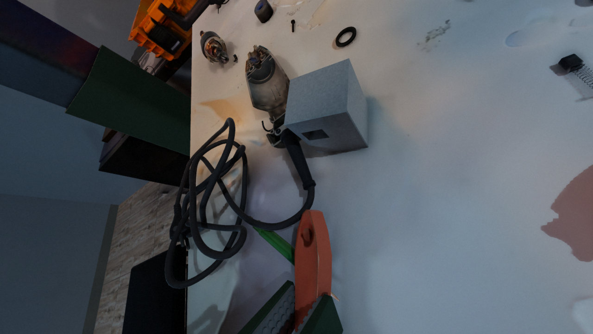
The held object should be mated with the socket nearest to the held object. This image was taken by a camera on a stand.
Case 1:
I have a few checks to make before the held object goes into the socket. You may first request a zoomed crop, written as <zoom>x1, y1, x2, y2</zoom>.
<zoom>210, 60, 430, 280</zoom>
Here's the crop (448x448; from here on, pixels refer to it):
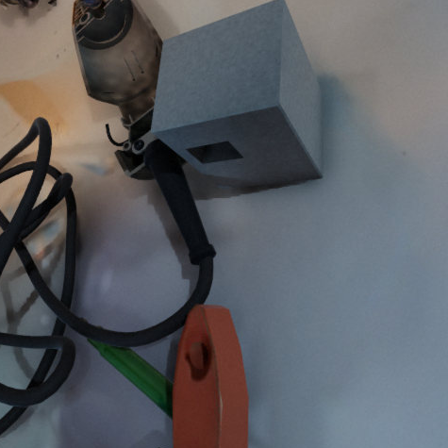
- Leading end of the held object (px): [211, 304]
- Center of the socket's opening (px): [214, 153]
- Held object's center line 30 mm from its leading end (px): [206, 403]
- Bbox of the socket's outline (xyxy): [184, 140, 244, 164]
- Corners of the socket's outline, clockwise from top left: [184, 148], [228, 140], [244, 157], [202, 164]
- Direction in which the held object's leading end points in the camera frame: [0.06, -0.98, 0.20]
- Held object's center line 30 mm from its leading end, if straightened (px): [202, 404]
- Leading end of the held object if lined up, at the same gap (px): [201, 304]
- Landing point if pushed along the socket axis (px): [223, 151]

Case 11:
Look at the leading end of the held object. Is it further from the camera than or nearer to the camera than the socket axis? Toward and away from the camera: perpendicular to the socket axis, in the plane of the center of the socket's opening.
Nearer

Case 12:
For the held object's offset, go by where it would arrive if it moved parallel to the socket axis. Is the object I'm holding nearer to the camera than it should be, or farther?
It's nearer than it should be.

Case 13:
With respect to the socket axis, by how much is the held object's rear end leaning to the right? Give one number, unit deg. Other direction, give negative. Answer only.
2

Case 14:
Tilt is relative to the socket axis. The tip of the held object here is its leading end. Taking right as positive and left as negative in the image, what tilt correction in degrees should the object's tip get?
2°

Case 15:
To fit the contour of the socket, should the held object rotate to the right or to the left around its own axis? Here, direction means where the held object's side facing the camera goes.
Right

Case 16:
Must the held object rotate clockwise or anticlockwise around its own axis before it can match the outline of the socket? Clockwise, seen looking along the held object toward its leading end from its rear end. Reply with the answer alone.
Clockwise
